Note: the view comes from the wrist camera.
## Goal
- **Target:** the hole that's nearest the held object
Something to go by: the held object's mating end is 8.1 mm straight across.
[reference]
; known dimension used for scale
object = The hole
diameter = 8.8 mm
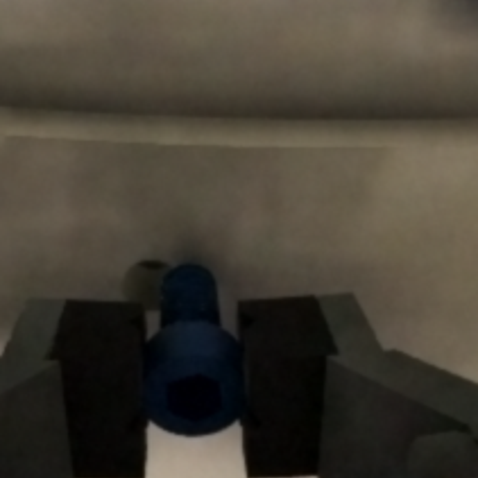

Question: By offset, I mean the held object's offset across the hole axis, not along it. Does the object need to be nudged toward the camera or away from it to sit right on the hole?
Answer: Away from it
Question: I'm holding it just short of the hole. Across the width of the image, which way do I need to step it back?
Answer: To the left.
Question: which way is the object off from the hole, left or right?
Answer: right
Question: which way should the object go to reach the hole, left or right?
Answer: left
